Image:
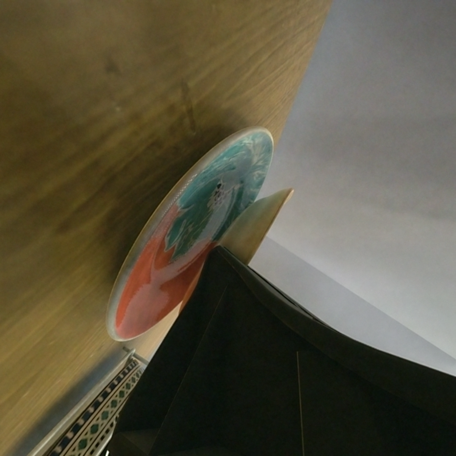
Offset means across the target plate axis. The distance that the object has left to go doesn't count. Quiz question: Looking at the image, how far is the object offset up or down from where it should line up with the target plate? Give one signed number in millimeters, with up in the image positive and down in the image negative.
-9.3 mm
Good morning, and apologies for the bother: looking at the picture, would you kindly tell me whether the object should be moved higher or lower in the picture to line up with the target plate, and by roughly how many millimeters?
Higher, by 9.3 mm
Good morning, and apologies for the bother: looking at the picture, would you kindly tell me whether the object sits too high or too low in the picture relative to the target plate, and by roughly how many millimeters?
Too low, by 9.3 mm
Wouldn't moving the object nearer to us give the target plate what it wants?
Yes
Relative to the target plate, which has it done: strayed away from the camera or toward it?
away
